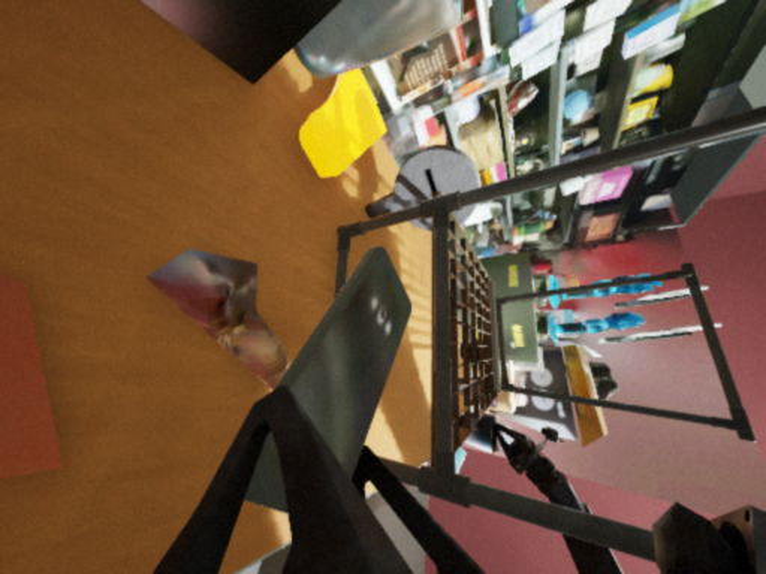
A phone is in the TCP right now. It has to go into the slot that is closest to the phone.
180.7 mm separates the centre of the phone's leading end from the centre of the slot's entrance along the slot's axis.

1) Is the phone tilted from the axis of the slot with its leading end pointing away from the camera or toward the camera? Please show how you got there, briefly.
If it were straight, the phone would be seen about 48° from end-on
It's seen about 46° from end-on
Its back end leans 48 - 46 = 2° toward the camera, so its leading end points away from the camera
Answer: Away
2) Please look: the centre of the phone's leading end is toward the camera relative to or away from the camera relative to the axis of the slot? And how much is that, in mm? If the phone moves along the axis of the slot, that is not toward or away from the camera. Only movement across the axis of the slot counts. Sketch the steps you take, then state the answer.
Leading end at [394, 277], slot at [434, 195]
Gap along the axis ≈ 180.7 mm
Pushed straight in, it lands at [435, 181]
Its miss has a component of 13.3 px toward the camera
Scale that way ≈ 0.75 px/mm
Offset = 13.3 / 0.75 = 17.7 mm
Answer: Toward, 17.7 mm
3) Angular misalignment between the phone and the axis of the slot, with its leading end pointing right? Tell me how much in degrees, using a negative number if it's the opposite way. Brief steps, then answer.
Leading end at [394, 277]
50 mm back along its center line: [371, 325]
If it were straight, that would be at [373, 327]
The difference has a component of 2.7 px left
At about 1.47 px/mm, that's 2.7 / 1.47 = 1.8 mm
Its back end leans asin(1.8 / 50) = 2° that way, so its leading end points right
Answer: +2
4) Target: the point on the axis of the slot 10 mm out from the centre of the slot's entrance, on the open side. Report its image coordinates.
[432, 199]
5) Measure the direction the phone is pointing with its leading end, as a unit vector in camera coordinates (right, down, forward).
[0.35, -0.68, 0.65]
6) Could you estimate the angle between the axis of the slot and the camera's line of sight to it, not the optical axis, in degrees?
27°
